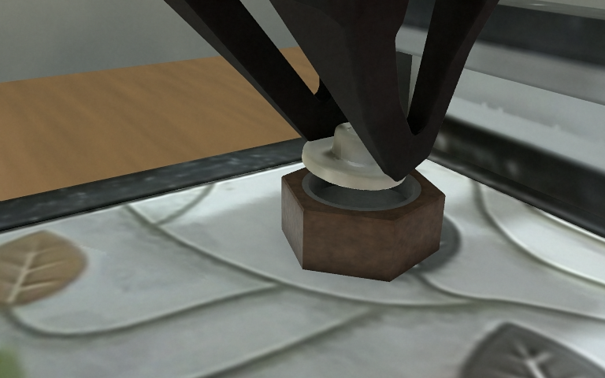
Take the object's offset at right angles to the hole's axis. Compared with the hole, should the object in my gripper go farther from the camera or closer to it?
It should go farther from the camera.
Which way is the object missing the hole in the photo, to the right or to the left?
It's missing it to the left.
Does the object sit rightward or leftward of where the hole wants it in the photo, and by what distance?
Leftward, 2.5 mm
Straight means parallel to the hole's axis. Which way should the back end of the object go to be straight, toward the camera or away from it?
Away from the camera, by 2°.
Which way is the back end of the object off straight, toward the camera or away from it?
Toward the camera, by 2°.
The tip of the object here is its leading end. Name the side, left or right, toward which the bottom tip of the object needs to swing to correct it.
right
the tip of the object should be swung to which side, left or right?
right
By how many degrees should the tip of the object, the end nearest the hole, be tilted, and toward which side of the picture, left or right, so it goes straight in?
8° to the right
